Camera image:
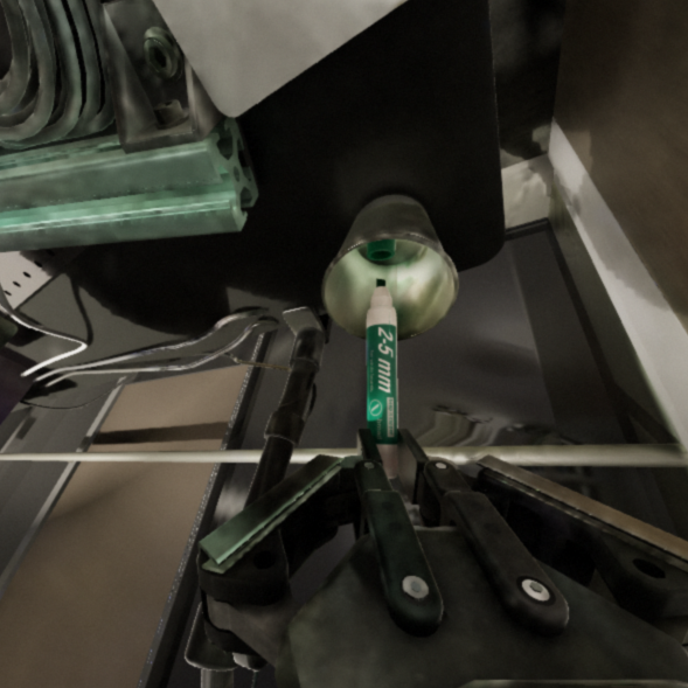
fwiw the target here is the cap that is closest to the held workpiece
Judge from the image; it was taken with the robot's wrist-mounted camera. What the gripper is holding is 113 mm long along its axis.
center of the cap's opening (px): (380, 255)
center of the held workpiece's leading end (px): (380, 278)
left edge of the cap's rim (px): (369, 255)
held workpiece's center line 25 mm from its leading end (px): (380, 319)
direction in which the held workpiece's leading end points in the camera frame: [0.02, -0.99, 0.14]
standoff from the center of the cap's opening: 13.8 mm
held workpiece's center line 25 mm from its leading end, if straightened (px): (379, 321)
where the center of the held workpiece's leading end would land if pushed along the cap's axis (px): (380, 255)
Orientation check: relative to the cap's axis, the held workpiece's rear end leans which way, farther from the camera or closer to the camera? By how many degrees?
9° closer
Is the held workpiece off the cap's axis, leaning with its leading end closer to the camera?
no
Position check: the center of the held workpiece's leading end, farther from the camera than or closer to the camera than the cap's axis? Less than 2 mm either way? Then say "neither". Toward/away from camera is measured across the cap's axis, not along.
neither
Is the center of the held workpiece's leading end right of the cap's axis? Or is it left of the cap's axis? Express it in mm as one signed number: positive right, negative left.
-0.2
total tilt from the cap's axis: 9°
